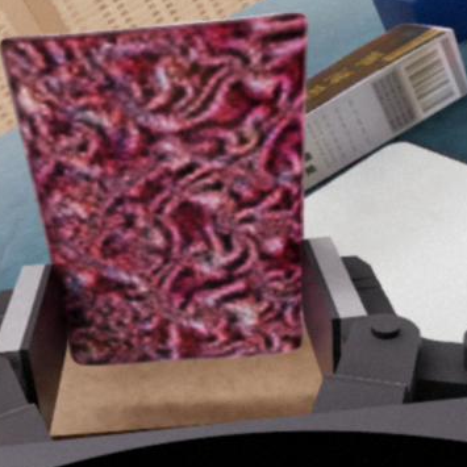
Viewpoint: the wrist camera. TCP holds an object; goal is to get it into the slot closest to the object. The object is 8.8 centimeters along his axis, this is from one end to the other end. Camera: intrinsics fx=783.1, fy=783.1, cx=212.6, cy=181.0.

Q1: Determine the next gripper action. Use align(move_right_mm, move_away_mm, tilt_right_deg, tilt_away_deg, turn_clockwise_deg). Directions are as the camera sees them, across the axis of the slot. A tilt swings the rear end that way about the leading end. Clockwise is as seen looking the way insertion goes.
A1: align(-5.1, -14.3, 1, 1, 0)
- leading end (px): (188, 358)
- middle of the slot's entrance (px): (175, 437)
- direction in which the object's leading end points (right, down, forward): [0.06, 0.82, 0.58]
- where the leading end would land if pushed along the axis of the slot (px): (191, 388)
